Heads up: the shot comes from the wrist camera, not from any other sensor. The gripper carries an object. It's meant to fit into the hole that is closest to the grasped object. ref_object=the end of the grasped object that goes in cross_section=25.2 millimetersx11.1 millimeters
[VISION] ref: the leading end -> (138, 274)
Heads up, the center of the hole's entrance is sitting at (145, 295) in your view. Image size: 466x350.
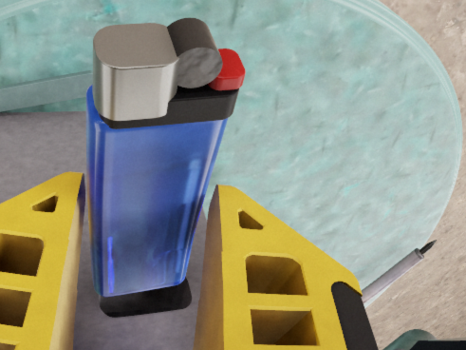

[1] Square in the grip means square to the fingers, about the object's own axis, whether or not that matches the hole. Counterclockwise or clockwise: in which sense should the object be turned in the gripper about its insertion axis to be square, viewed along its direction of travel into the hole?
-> Clockwise
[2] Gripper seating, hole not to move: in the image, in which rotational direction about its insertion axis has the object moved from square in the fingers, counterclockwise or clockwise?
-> Counterclockwise
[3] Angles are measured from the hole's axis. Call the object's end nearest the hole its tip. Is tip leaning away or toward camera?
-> away
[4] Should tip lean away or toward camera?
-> toward
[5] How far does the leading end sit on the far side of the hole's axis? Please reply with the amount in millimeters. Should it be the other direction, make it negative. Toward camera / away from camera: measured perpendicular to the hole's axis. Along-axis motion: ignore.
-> -3.5
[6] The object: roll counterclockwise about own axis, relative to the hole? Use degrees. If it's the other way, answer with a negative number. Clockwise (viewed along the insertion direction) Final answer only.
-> 1
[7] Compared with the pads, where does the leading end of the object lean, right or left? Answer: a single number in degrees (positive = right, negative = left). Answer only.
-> 0
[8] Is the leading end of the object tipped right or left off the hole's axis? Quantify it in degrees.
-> Right, 1°
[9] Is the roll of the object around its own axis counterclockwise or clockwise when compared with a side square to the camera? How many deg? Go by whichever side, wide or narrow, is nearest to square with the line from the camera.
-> Counterclockwise, 18°
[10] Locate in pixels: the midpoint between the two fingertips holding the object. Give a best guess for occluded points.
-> (149, 186)
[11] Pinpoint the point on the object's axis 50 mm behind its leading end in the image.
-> (155, 160)
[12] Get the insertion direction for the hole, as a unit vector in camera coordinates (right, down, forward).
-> [-0.10, 0.79, 0.61]
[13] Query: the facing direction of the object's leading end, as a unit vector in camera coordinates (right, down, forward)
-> [-0.06, 0.71, 0.70]
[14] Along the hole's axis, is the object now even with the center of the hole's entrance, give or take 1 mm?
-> No
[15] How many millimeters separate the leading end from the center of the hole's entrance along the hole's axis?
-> 15.1 mm
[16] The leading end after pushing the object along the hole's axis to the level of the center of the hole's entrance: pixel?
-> (133, 302)
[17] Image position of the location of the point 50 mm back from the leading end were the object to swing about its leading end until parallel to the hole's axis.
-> (163, 137)
